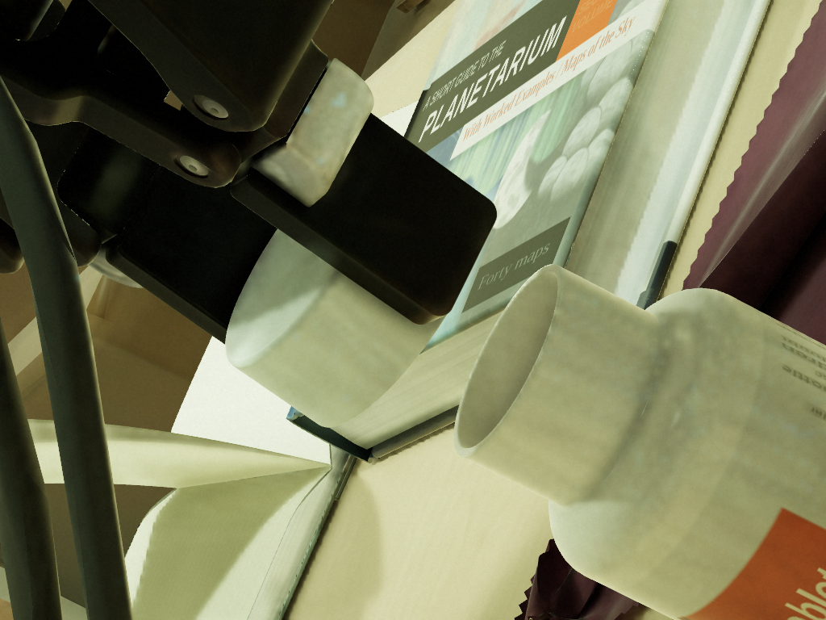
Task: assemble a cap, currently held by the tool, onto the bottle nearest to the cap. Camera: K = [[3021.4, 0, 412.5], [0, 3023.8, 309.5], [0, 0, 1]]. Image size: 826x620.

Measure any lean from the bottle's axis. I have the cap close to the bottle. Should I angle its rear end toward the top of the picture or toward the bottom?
Bottom
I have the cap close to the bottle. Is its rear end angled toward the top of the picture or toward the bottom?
Top
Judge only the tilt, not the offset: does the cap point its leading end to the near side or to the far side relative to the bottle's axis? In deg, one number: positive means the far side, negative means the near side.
+4
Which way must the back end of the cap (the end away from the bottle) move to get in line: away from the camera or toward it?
Away from the camera
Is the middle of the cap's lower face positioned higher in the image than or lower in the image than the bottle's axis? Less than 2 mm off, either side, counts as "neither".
neither
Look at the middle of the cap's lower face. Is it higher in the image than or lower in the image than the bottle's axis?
Lower
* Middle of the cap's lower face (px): x=399, y=309
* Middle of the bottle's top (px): x=506, y=359
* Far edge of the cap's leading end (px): x=364, y=290
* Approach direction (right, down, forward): [0.87, 0.44, 0.23]
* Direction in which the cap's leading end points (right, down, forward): [0.78, 0.54, 0.30]
